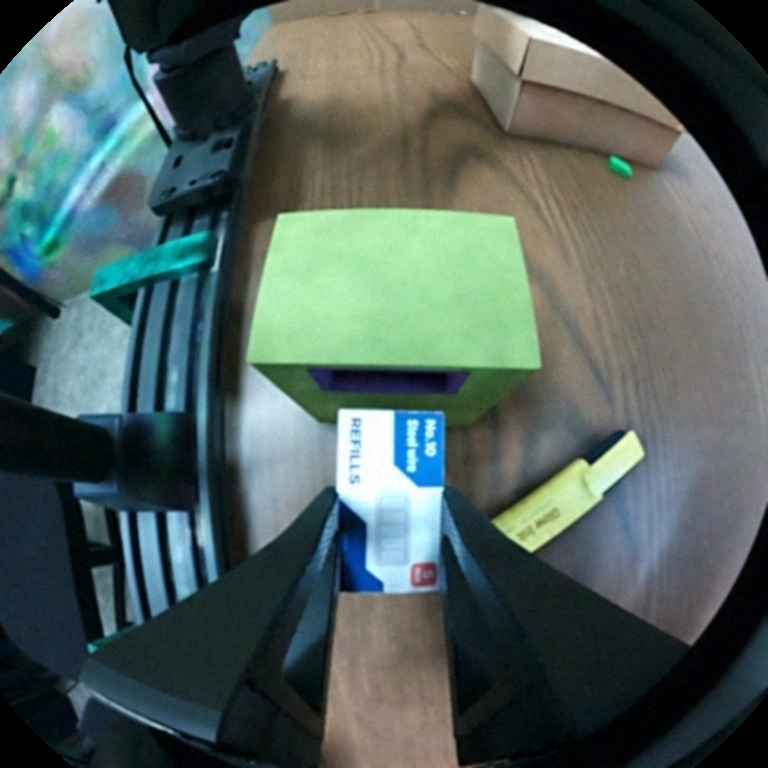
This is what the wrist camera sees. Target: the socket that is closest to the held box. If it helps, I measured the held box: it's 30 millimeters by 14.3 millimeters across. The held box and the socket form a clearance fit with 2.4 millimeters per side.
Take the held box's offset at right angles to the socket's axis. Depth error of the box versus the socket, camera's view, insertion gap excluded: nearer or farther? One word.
farther
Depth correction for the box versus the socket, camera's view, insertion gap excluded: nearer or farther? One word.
nearer
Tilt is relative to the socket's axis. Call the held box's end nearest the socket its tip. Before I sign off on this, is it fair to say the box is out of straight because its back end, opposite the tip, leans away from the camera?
Yes
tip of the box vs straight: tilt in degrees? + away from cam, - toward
-3°
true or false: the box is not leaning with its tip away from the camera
true
